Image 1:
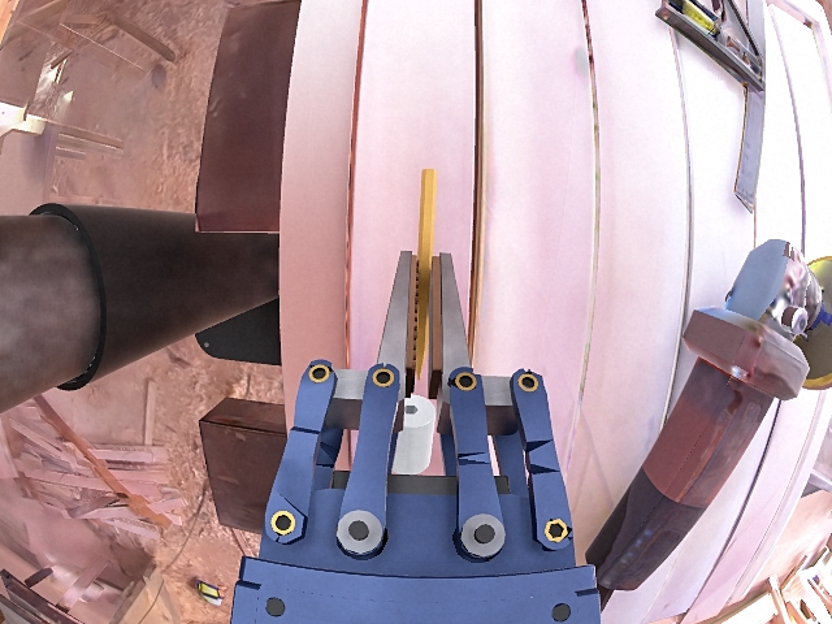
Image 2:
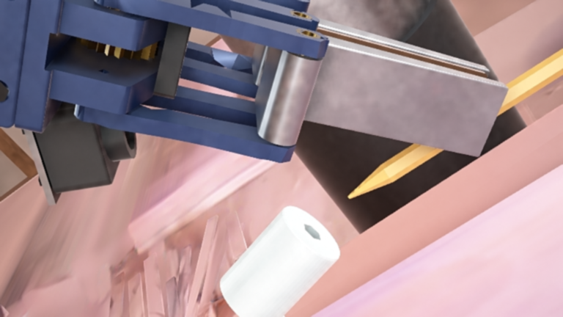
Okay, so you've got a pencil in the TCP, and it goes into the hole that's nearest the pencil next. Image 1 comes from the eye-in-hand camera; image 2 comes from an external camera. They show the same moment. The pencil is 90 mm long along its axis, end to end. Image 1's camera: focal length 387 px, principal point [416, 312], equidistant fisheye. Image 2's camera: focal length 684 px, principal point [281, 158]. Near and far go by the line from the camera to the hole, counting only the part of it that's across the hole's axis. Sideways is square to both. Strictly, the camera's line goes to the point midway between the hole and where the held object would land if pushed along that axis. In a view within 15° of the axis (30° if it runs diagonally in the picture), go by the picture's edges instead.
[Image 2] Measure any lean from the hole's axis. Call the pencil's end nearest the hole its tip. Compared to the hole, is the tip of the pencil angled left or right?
Left.
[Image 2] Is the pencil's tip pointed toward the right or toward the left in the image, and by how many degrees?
Toward the left, 14.4°
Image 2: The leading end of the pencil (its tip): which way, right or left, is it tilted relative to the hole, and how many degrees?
Left, 14.4°
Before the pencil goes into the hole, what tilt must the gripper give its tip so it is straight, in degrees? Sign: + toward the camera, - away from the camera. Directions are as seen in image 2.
-7.5°
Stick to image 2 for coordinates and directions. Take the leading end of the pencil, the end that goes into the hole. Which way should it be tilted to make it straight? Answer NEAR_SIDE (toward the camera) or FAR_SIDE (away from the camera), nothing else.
FAR_SIDE
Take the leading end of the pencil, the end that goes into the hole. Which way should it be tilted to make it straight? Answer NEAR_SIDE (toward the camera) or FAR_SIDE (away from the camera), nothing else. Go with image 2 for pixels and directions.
FAR_SIDE
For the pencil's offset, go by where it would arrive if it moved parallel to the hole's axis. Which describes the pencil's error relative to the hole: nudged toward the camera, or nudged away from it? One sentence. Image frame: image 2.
It's nudged toward the camera.
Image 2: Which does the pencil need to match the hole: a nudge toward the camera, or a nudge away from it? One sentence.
It needs a nudge away from the camera.
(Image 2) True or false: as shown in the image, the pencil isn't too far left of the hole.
True
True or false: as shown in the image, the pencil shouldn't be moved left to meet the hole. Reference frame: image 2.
False
